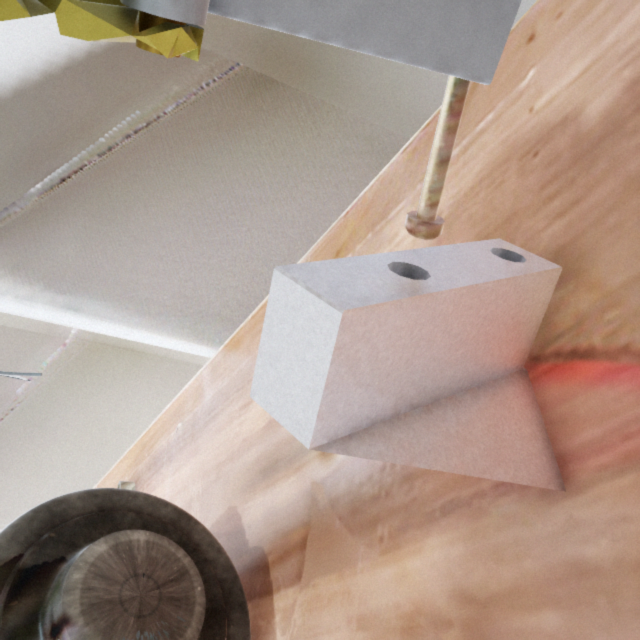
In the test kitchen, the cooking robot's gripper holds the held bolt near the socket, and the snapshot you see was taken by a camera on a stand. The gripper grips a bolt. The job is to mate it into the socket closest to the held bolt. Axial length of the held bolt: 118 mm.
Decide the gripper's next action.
Swing the bolt's tail end 2° right and 4° farther from the camera, pivoting on its leading end. Move the bolt 1.8 mm closer to the camera. Then push it straight in.

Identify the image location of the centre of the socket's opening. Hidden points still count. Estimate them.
(409, 270)

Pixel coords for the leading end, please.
(421, 233)

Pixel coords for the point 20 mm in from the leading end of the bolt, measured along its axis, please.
(442, 147)

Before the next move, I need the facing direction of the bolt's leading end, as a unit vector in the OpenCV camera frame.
[-0.15, 0.86, 0.48]

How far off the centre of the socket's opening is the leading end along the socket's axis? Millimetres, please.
8.8 mm

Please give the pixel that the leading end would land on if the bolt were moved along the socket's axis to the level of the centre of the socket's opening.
(411, 268)
